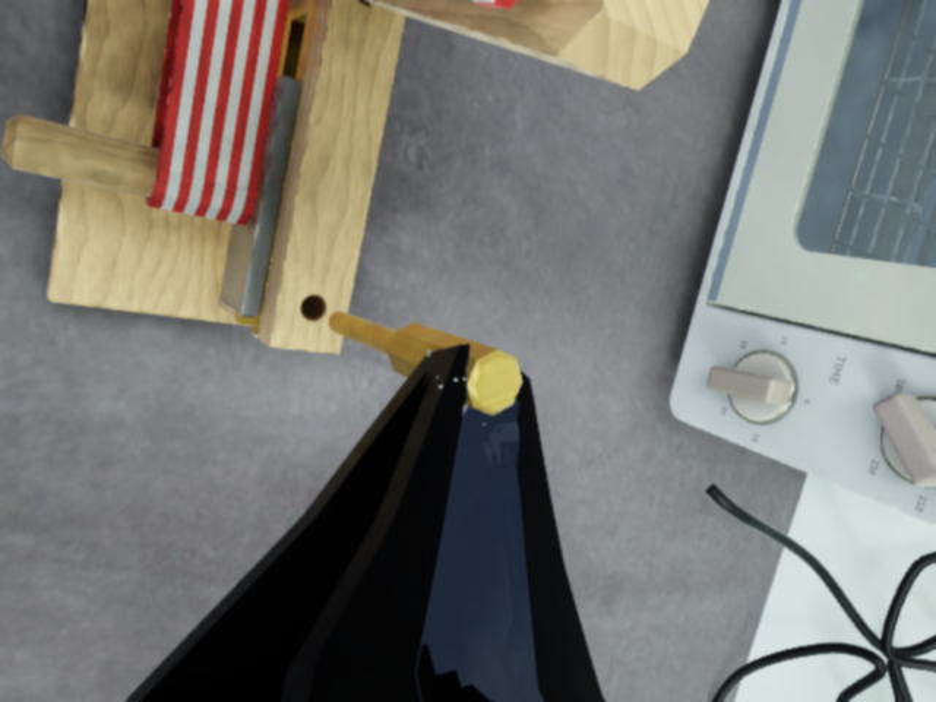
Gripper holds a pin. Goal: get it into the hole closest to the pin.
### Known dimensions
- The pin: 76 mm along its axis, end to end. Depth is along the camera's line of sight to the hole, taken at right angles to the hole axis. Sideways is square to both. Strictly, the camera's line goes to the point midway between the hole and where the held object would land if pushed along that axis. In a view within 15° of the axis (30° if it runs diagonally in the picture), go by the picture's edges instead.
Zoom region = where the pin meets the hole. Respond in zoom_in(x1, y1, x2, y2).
zoom_in(270, 250, 420, 400)
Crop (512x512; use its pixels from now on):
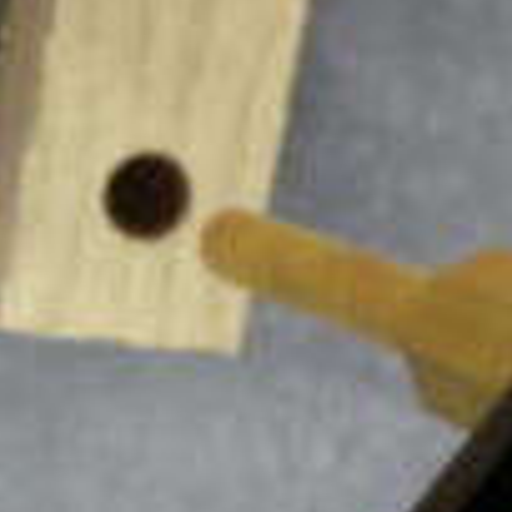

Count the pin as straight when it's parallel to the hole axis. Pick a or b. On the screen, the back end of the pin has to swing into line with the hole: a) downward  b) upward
a

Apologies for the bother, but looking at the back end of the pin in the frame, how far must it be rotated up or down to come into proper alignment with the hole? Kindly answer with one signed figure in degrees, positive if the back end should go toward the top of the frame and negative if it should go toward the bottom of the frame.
-3°

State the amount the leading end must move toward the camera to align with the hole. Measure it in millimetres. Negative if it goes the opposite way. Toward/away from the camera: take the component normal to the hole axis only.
+0.2

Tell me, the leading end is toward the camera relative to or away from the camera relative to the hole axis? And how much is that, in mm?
0.2 mm away
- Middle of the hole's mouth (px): (148, 196)
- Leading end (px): (228, 242)
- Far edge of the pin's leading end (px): (259, 259)
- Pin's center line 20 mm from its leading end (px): (336, 283)
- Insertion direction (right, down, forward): [-0.52, -0.24, 0.82]
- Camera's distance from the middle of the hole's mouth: 21.1 cm
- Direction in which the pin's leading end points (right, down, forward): [-0.54, -0.18, 0.82]
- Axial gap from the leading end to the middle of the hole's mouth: 18.2 mm
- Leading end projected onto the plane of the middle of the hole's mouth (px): (149, 199)
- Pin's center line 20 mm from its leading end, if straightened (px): (331, 298)
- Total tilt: 3 degrees
